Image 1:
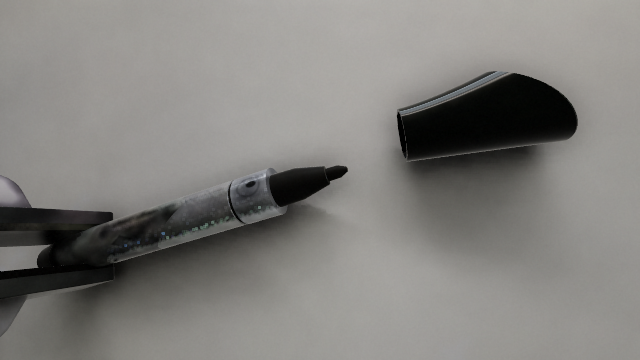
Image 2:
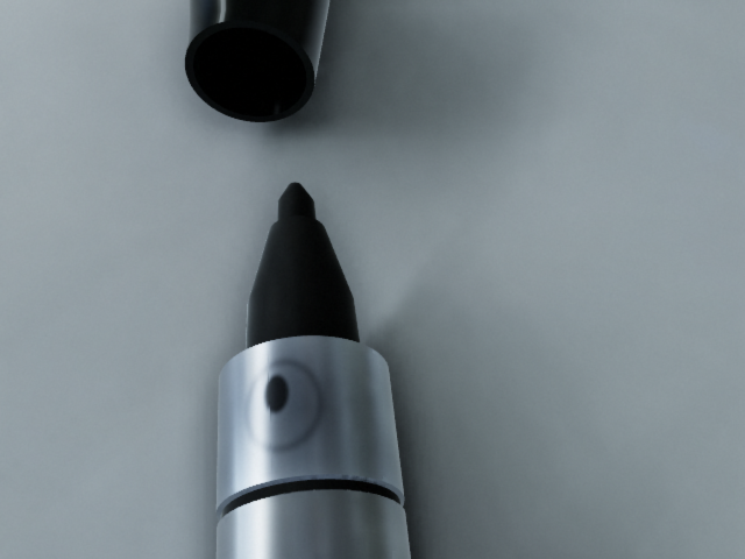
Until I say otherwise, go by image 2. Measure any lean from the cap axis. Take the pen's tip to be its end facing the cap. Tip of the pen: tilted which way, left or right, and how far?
7° to the left
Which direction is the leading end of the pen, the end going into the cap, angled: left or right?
left
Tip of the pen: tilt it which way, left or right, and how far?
7° to the right
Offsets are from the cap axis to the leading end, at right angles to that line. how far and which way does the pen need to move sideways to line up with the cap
6.8 mm left
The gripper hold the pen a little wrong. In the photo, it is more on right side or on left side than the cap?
Right side
